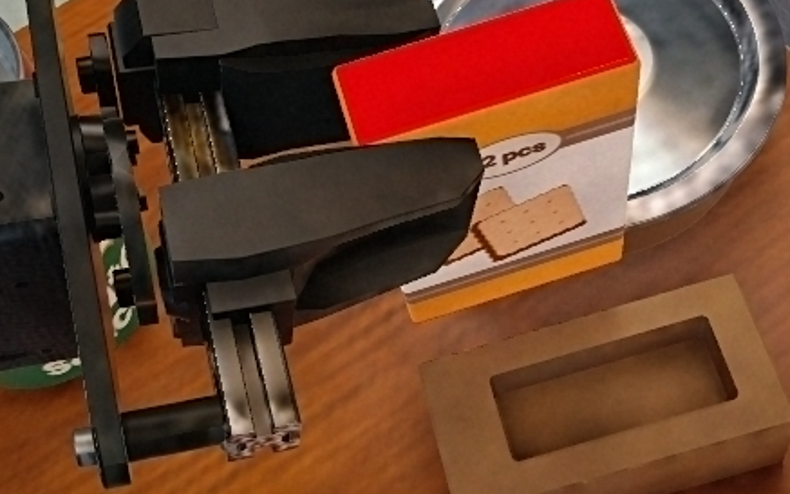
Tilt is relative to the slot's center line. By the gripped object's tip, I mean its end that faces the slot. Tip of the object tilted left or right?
Left

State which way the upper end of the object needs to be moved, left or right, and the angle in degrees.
Left, 2 degrees

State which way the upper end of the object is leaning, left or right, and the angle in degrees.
Right, 2 degrees

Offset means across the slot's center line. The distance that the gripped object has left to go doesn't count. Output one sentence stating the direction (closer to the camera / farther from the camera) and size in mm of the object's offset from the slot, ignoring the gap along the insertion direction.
The object is 25.5 mm farther from the camera.

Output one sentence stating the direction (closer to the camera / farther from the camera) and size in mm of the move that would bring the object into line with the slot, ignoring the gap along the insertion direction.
Move it 25.5 mm closer to the camera.

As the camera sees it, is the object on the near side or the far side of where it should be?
the far side

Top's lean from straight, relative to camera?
4° toward the camera.

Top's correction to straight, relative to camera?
4° away from the camera.

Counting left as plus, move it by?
-20.1 mm

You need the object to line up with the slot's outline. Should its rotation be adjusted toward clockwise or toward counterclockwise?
It should be adjusted toward clockwise.
